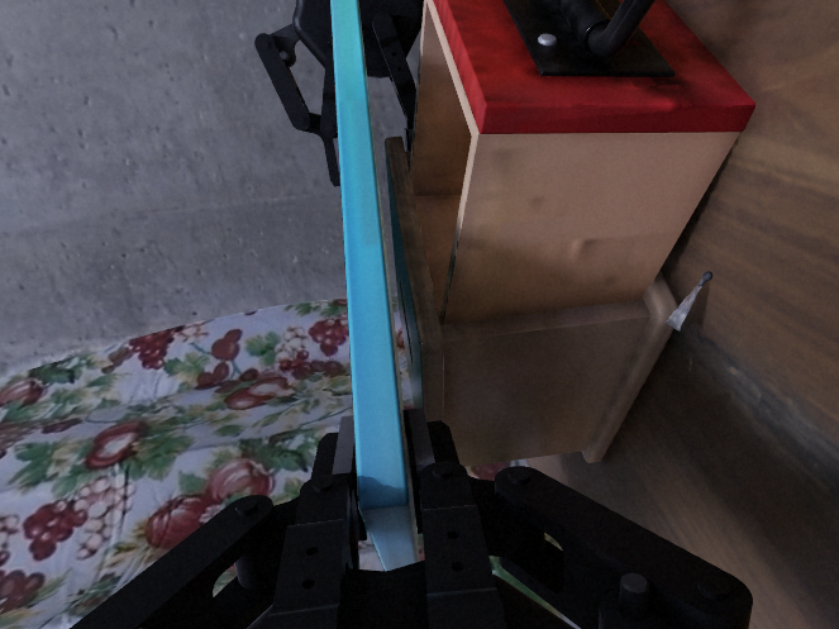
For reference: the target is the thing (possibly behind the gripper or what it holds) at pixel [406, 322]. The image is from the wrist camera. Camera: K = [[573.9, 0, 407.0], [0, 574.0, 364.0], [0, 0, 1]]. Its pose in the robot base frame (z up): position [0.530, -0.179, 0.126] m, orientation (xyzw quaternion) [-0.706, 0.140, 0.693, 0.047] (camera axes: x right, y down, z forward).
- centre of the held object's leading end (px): (392, 307)
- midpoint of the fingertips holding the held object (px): (386, 448)
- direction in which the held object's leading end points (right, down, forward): [0.99, -0.11, 0.01]
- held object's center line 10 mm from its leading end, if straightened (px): (373, 310)

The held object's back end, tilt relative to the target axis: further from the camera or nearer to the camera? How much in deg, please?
1.5° further

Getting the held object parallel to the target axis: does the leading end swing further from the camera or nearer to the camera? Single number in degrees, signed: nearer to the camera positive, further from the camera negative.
-1.5

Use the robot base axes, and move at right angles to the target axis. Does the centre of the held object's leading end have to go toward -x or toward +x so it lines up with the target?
-x

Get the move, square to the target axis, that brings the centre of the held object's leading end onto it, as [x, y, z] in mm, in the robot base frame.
[-31.2, 1.9, 0.0]

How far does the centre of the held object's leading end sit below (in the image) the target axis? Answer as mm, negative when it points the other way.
-8.9

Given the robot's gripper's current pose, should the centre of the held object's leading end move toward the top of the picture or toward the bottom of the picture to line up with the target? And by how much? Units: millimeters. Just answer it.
8.9 mm down

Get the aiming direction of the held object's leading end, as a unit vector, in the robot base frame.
[0.02, -0.03, -1.00]

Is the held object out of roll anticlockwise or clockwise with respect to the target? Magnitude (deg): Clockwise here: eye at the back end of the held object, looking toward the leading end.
3.7° clockwise

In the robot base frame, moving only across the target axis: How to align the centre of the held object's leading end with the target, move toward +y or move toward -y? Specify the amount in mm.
1.9 mm +y

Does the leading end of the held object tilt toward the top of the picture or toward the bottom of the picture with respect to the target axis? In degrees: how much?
1.0° down

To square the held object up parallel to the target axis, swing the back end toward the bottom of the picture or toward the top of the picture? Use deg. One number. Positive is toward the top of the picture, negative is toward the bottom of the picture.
-1.0
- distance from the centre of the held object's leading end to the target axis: 31.2 mm
